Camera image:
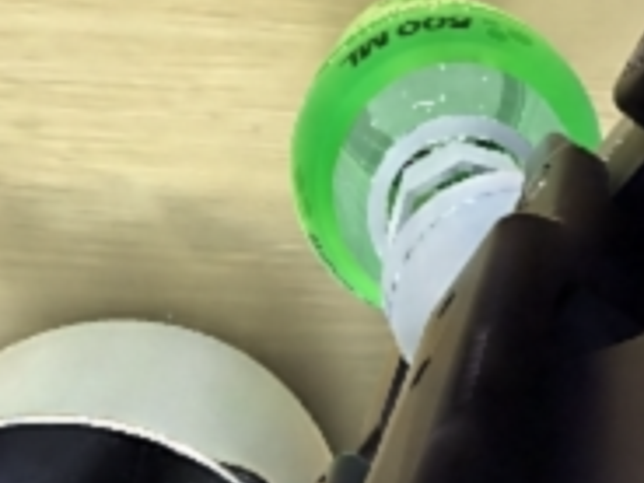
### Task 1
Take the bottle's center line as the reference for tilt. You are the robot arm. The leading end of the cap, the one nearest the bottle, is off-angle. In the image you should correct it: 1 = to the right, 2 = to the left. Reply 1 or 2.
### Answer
1
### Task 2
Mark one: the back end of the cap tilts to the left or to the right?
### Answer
right
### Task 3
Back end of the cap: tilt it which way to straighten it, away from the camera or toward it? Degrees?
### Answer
Toward the camera, 24.8°
